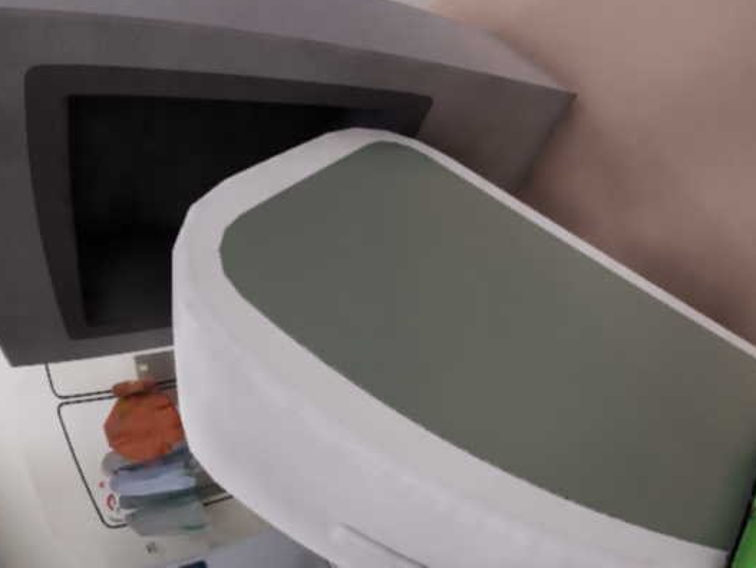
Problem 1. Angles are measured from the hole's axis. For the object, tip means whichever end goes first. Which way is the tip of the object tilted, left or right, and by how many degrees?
Left, 25 degrees
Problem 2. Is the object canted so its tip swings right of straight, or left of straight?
Left
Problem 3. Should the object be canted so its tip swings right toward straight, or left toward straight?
Right
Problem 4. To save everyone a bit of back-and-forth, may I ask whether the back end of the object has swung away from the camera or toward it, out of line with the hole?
Away
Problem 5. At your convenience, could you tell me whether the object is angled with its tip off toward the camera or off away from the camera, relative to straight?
Toward
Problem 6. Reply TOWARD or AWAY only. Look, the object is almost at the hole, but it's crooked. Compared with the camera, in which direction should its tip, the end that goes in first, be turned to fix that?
AWAY
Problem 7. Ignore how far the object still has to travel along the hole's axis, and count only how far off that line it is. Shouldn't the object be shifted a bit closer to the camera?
Yes
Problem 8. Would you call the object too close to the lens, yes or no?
No
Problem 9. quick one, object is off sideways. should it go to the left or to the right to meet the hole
to the left
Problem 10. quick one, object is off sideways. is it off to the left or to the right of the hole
to the right
